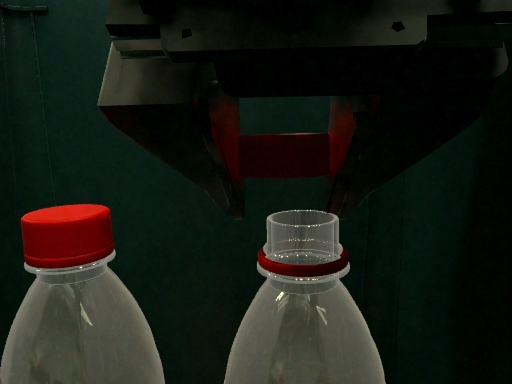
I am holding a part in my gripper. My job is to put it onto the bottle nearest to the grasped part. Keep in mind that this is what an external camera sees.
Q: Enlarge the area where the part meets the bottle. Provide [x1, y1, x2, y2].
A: [170, 80, 380, 290]
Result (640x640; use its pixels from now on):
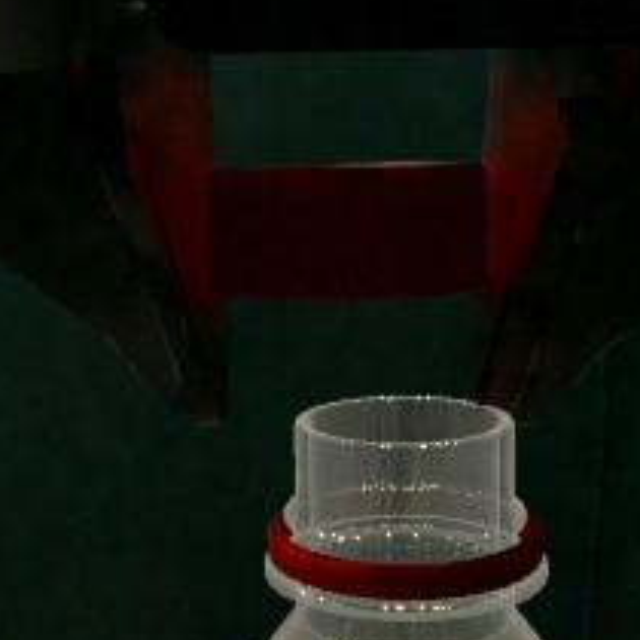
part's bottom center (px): (346, 284)
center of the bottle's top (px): (403, 418)
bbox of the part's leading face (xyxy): [206, 271, 488, 300]
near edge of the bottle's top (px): (405, 445)
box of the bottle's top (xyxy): [295, 395, 514, 444]
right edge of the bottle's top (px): (514, 417)
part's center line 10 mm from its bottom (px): (345, 195)
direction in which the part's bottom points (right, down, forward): [0.03, 0.99, 0.14]
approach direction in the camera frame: [0.03, 0.99, 0.17]
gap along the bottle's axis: 0.0153 m
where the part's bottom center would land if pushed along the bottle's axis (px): (349, 417)
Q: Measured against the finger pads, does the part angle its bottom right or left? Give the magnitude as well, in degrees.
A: right, 1°
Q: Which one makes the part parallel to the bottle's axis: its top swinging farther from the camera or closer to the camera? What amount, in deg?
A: closer, 1°
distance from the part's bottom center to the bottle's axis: 0.0061 m
